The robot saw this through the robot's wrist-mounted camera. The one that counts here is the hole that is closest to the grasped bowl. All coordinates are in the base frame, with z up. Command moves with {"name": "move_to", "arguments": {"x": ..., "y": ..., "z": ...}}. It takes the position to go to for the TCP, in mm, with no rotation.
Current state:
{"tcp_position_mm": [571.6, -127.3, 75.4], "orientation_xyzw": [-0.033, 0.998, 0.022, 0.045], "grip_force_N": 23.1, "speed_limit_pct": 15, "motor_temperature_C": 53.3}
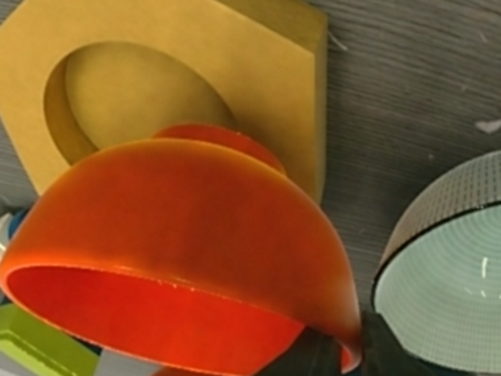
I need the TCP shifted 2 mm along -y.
{"name": "move_to", "arguments": {"x": 571.6, "y": -129.3, "z": 75.4}}
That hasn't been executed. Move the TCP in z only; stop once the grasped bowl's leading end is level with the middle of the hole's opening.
{"name": "move_to", "arguments": {"x": 571.6, "y": -127.3, "z": 70.0}}
